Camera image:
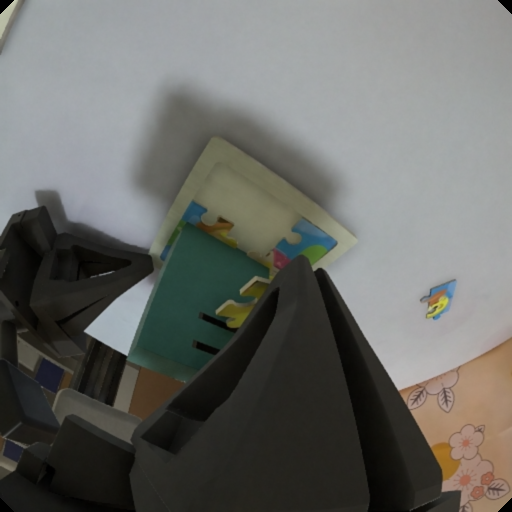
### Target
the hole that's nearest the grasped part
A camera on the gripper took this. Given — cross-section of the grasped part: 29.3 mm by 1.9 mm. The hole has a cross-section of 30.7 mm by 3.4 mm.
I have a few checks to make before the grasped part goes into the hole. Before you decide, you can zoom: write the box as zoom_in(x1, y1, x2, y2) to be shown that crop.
zoom_in(190, 280, 290, 380)
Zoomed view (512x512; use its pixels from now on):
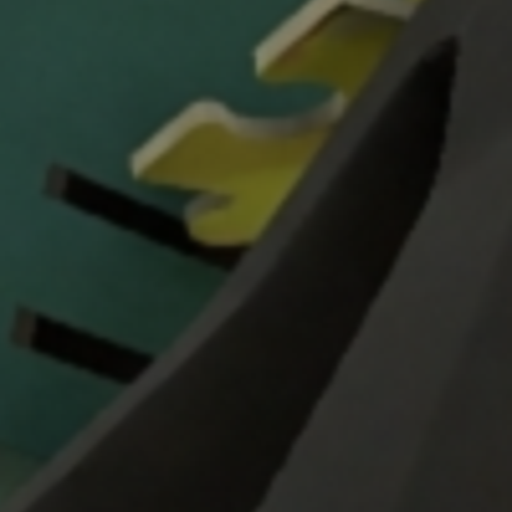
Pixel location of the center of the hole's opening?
[205, 245]
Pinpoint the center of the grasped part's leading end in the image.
[210, 234]
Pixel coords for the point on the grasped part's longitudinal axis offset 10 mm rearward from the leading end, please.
[269, 192]
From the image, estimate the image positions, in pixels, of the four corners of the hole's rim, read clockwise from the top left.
[68, 170], [333, 282], [331, 311], [61, 200]
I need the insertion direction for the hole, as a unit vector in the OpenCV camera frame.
[-0.59, 0.57, 0.57]
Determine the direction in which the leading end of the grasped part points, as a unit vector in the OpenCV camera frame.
[-0.60, 0.57, 0.56]
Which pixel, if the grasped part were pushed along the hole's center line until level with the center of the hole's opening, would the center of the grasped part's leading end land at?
[204, 239]
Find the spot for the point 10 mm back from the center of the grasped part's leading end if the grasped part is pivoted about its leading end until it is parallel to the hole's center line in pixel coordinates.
[268, 193]
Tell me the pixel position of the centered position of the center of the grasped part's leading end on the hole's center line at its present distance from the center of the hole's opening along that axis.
[211, 240]
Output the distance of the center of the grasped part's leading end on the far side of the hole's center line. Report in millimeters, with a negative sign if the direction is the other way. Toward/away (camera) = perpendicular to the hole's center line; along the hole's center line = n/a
0.4
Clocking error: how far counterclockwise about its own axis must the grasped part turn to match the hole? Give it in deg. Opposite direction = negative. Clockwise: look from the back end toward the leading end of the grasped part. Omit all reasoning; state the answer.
-16
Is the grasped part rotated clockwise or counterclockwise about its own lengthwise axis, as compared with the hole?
Counterclockwise
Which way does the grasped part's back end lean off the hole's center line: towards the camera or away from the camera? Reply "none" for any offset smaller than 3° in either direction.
none
